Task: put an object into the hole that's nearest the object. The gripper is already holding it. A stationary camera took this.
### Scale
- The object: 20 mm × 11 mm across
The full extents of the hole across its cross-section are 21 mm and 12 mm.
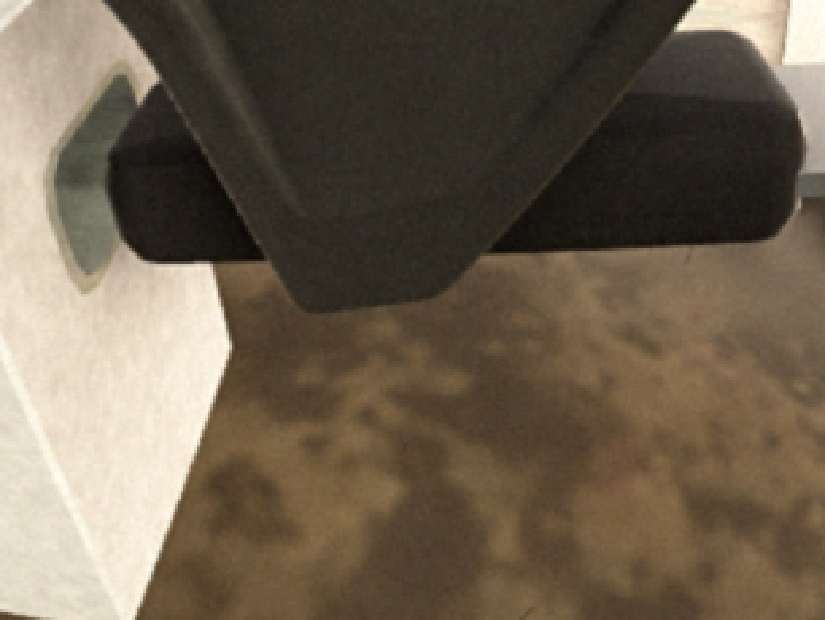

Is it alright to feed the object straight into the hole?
Yes. It's lined up and straight, so push it straight in.

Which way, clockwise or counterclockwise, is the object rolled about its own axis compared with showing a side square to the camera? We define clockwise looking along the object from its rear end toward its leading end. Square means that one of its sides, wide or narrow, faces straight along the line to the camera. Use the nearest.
Counterclockwise

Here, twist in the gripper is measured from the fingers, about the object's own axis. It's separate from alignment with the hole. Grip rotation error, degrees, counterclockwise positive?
-6°
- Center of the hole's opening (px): (107, 169)
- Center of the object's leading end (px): (134, 163)
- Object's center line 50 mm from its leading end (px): (713, 128)
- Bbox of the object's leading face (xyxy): [92, 83, 169, 250]
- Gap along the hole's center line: 2.9 mm
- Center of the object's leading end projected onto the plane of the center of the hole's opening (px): (105, 165)
